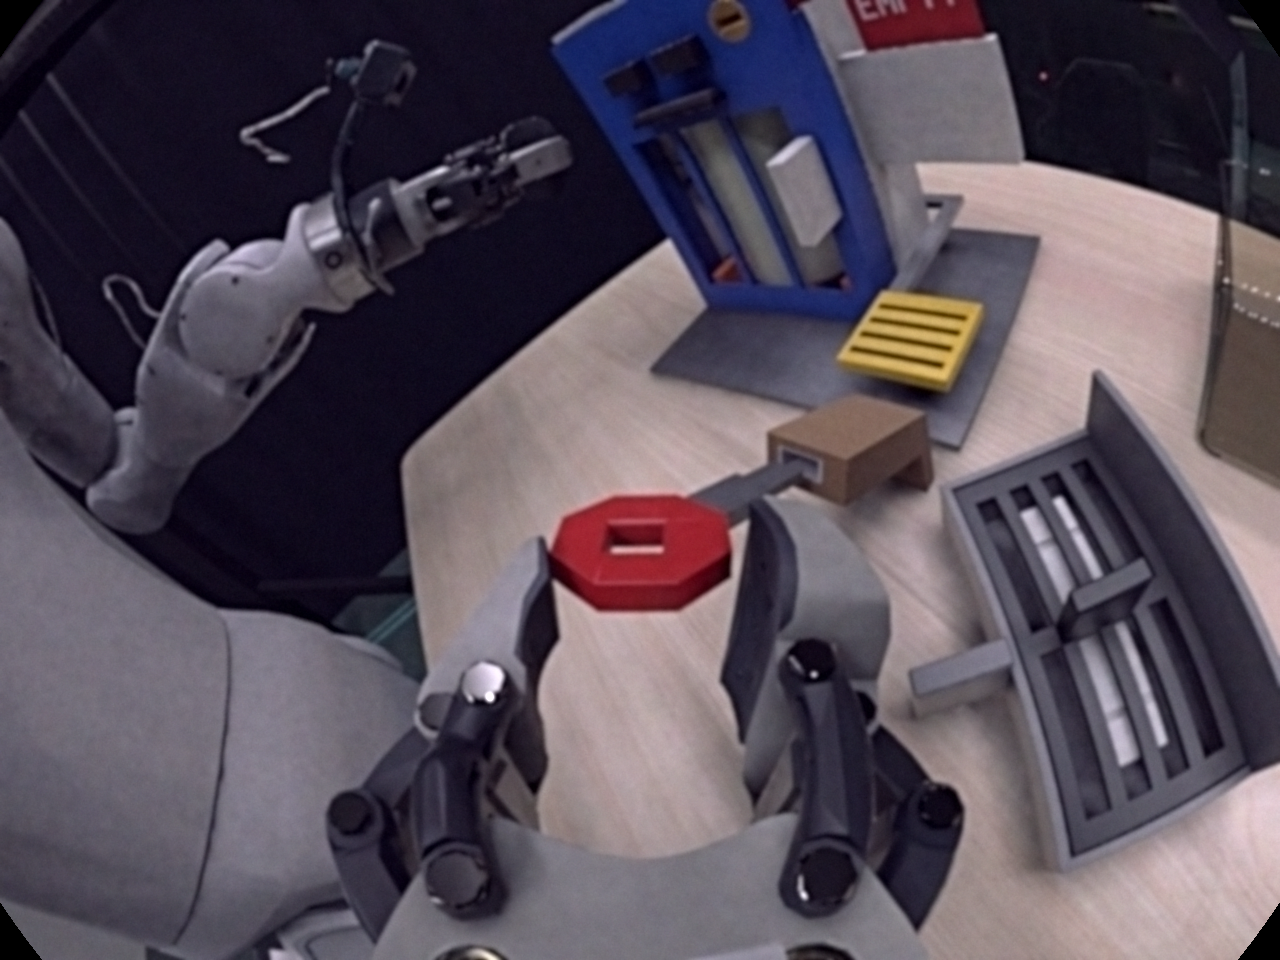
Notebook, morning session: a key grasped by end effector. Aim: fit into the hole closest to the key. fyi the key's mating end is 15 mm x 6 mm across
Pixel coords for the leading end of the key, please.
x=791, y=468
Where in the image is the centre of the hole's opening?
x=799, y=464
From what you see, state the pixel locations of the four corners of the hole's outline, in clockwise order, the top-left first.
x=781, y=447, x=819, y=461, x=818, y=481, x=781, y=466
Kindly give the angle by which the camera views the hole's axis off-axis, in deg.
45
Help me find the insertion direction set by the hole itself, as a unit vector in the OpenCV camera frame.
[0.81, -0.34, 0.48]
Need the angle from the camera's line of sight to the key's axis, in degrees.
38
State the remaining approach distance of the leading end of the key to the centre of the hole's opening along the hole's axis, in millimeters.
4.9 mm
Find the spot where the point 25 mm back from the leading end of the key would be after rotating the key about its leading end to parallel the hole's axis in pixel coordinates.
x=736, y=496
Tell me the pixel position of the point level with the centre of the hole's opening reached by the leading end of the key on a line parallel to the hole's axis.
x=800, y=464
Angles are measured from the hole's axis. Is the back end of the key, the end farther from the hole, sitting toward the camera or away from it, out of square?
Toward the camera
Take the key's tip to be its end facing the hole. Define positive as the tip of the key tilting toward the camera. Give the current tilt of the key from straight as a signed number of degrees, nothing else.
-8
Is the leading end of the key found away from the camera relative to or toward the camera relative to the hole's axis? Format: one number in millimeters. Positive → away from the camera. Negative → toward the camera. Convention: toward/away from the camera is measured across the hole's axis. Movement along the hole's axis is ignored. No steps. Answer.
-0.4
